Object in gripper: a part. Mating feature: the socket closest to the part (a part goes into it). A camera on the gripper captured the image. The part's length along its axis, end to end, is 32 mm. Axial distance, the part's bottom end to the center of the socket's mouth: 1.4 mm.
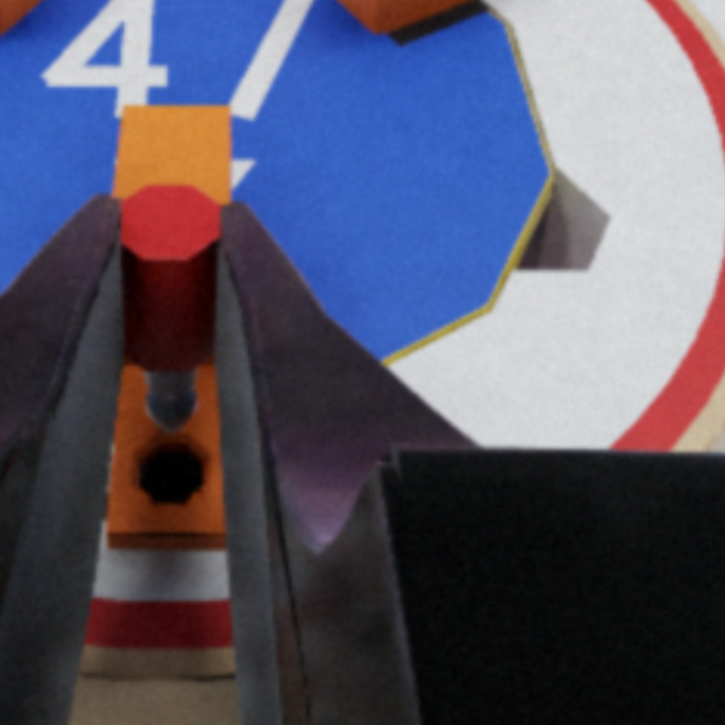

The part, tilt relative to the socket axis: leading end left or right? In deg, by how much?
Left, 1°

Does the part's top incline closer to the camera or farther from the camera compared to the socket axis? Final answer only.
Farther

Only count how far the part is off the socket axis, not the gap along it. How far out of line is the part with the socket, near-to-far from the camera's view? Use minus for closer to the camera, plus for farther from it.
+4 mm

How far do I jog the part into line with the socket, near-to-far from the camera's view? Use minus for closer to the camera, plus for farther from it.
-4 mm

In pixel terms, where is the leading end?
(172, 426)

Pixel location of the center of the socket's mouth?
(170, 469)

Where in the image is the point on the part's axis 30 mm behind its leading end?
(167, 229)

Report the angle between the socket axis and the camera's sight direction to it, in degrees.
33°

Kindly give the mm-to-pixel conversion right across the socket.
8.6

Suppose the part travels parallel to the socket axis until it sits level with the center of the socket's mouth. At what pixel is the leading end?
(172, 434)
